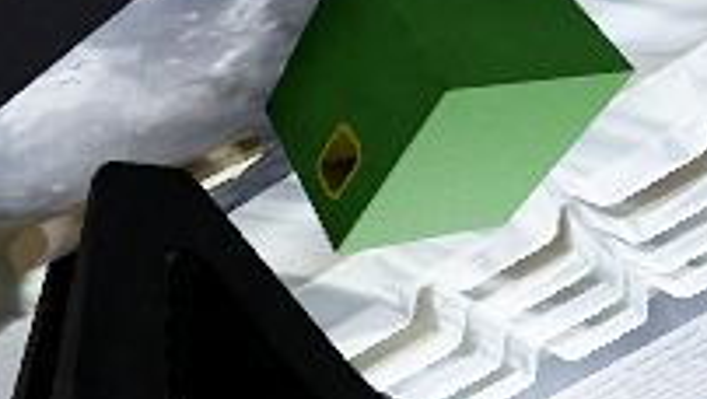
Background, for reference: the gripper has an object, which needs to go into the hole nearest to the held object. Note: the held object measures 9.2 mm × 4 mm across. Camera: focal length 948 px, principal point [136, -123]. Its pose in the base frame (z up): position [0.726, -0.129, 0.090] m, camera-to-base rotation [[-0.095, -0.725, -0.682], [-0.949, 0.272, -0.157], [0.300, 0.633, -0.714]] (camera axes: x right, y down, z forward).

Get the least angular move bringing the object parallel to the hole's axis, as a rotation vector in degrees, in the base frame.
[-19, 7, 11]

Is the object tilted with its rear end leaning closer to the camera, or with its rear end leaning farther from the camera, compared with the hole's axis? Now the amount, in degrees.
closer, 20°

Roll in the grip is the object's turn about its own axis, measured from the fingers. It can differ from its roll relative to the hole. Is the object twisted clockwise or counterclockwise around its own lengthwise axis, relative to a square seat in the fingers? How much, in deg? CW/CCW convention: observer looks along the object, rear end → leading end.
clockwise, 6°

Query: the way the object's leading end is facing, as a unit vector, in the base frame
[-0.50, -0.80, -0.34]

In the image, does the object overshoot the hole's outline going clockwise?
Yes.

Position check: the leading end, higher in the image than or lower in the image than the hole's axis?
higher

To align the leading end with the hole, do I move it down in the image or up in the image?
down

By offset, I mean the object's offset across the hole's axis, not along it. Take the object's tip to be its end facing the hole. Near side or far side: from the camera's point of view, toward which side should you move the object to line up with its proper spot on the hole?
Near side

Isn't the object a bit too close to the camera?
No

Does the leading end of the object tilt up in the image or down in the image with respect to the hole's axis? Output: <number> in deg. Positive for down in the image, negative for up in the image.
-11

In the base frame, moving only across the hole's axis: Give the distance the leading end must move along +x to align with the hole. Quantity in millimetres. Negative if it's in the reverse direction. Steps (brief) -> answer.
Move down in the image ≈ 3.1 mm, along [-0.49, 0.19, 0.85]
Move farther from the camera ≈ -5.9 mm, along [-0.79, 0.30, -0.53]
x: 3.1 × -0.49 + -5.9 × -0.79 = 3.1 mm
Final answer: 3.1
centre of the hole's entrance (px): [338, 161]
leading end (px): [243, 153]
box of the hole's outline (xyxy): [320, 130, 357, 192]
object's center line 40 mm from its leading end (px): [51, 238]
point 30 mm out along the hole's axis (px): [167, 184]
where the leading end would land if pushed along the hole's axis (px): [315, 144]
